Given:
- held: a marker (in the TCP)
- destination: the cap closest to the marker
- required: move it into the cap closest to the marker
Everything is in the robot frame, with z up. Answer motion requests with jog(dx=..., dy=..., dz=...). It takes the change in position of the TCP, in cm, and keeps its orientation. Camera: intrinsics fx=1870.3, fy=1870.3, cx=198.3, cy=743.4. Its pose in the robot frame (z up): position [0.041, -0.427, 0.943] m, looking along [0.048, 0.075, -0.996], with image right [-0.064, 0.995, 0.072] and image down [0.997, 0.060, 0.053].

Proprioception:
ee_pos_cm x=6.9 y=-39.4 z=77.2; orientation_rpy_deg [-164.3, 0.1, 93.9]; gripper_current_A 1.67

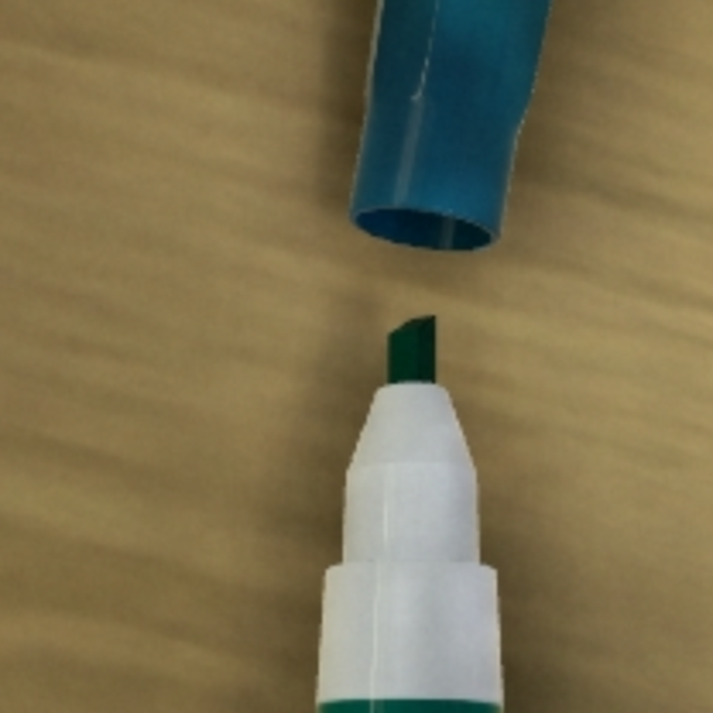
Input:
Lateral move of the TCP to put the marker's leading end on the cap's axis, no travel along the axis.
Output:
jog(dx=0.0, dy=0.0, dz=-0.3)
